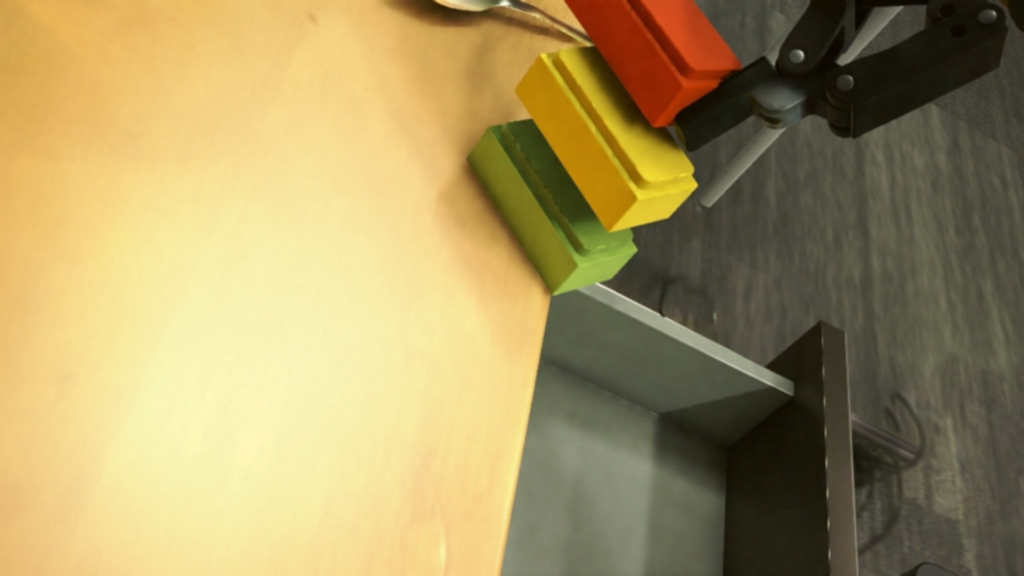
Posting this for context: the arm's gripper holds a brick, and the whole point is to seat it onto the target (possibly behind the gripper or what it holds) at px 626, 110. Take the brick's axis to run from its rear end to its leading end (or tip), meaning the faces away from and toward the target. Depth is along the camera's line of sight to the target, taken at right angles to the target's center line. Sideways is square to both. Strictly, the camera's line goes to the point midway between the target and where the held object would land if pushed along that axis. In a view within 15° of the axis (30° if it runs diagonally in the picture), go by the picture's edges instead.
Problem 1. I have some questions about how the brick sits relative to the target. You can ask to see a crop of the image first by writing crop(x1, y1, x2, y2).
crop(480, 0, 780, 300)
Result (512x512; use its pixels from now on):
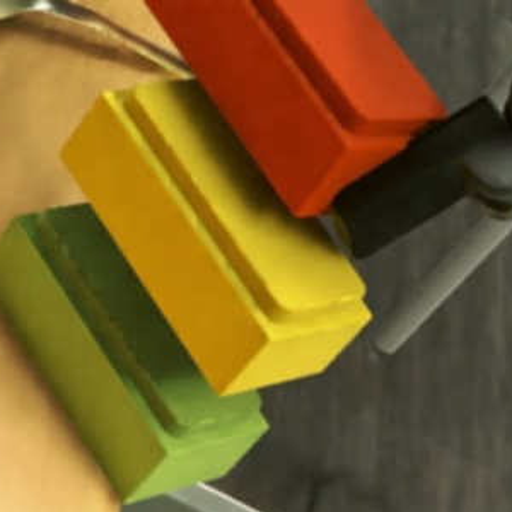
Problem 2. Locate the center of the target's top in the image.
(250, 188)
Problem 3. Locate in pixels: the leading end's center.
(267, 101)
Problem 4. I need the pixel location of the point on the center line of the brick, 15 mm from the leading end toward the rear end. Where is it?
(306, 46)
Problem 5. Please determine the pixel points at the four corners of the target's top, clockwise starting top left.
(127, 82), (218, 74), (373, 294), (285, 312)
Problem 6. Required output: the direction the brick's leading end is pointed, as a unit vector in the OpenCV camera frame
[-0.45, 0.61, 0.66]
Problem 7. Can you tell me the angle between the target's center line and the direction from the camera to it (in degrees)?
56.5
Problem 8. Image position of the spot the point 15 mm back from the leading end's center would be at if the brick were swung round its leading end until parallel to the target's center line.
(308, 49)
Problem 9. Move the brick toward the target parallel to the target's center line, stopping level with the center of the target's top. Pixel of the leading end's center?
(252, 120)
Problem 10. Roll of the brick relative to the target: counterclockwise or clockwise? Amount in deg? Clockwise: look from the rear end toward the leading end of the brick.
5.0° clockwise
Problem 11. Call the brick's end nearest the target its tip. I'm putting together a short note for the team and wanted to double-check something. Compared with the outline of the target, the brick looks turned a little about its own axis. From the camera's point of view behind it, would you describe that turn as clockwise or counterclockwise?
Clockwise
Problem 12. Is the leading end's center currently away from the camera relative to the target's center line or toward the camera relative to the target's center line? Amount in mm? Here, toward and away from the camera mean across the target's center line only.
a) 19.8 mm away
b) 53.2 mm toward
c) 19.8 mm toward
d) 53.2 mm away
a
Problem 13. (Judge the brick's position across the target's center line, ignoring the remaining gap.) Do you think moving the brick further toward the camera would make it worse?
No
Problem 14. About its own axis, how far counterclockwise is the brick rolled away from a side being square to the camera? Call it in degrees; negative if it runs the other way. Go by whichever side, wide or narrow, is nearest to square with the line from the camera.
-34.8
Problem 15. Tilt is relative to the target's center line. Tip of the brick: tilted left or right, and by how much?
Right by 2.8°
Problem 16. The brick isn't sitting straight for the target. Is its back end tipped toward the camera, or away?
Away
